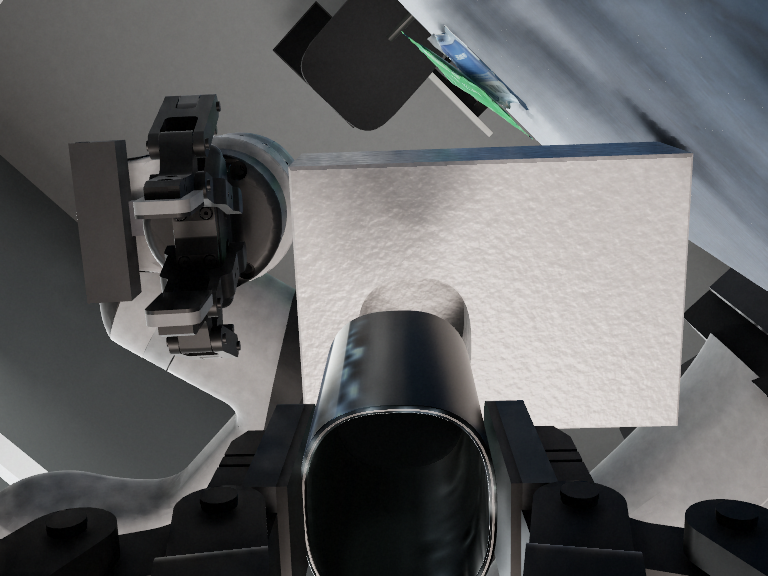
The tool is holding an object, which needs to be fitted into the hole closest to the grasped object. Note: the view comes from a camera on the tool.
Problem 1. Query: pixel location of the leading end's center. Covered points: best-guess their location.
(398, 390)
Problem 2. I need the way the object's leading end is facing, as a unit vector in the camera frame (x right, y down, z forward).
[0.02, -0.28, 0.96]
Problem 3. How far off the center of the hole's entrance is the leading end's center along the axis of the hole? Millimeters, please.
60.9 mm
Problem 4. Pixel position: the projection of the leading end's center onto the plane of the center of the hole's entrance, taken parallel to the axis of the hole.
(399, 310)
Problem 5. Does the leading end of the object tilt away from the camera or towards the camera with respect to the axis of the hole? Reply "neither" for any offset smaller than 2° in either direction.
neither
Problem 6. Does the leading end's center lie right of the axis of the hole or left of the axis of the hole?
Left
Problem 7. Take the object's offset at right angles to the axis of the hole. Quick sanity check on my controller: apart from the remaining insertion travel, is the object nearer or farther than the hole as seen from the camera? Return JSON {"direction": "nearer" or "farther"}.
{"direction": "nearer"}
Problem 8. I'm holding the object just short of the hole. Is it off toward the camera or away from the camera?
It's off toward the camera.
